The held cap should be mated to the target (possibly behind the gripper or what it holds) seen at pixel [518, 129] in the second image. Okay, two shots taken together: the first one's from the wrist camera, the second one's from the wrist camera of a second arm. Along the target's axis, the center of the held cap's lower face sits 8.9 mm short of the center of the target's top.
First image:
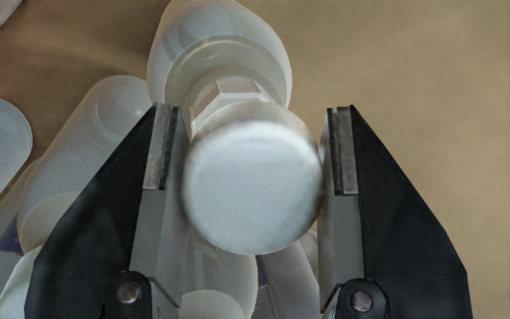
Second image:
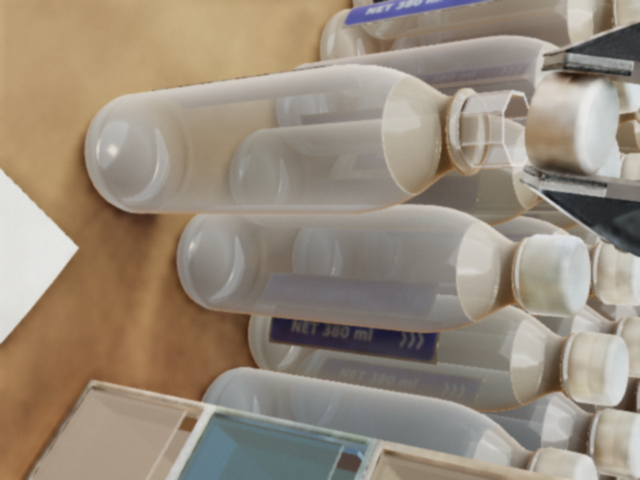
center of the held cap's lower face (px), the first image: x=253, y=163
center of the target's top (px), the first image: x=240, y=139
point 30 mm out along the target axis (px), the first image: x=259, y=193
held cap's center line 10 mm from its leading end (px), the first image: x=252, y=179
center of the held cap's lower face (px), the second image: x=547, y=121
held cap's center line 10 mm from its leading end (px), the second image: x=576, y=124
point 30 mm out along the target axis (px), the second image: x=610, y=122
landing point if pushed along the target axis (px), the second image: x=521, y=123
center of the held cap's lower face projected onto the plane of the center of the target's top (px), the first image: x=248, y=150

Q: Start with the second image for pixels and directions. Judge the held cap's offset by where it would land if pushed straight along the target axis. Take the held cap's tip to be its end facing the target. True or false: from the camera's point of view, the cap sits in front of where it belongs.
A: False

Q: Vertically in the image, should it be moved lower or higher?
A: Lower

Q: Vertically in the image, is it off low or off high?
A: High

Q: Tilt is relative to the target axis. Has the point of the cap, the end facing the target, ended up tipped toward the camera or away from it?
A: Away from it

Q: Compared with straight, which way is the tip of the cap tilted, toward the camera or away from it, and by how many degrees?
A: Away from the camera, 4°

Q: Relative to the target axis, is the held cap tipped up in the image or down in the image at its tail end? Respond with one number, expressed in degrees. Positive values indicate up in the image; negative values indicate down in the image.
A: -11

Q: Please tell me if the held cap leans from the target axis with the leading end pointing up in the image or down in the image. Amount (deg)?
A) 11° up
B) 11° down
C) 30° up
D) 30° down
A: A
